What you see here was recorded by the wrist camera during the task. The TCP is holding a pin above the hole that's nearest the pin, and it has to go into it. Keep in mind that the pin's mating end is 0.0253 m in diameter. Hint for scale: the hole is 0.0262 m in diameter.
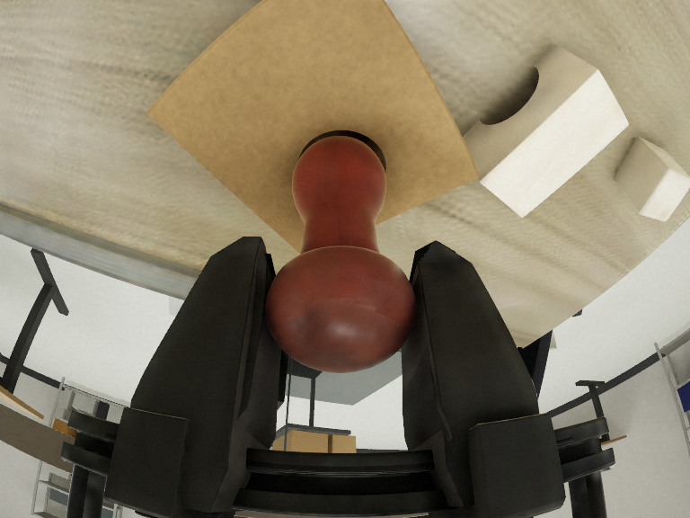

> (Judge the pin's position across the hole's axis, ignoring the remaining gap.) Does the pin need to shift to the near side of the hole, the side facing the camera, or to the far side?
far
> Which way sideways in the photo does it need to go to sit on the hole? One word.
right
